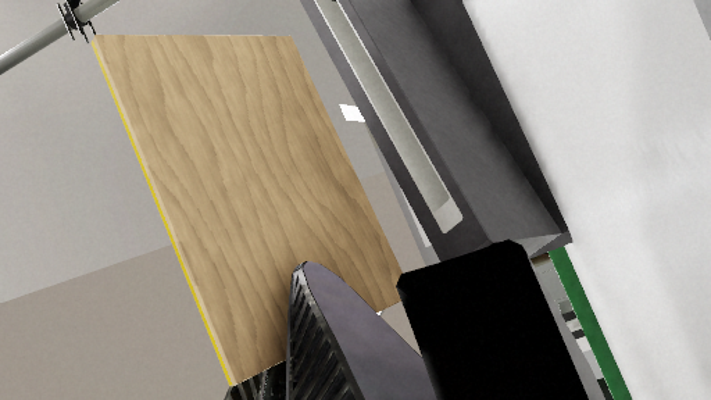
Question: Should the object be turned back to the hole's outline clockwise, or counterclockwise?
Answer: counterclockwise
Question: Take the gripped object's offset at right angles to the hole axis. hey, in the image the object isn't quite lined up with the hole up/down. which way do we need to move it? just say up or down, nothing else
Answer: up
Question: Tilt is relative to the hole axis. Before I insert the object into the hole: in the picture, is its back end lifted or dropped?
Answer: Dropped
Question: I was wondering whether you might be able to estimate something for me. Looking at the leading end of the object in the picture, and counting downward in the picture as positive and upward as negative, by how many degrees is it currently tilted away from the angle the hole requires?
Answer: -10°
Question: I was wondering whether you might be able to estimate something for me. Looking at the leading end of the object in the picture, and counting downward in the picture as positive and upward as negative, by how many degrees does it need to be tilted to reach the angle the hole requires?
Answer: +10°
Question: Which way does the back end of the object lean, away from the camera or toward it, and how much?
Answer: Toward the camera, 4 degrees.
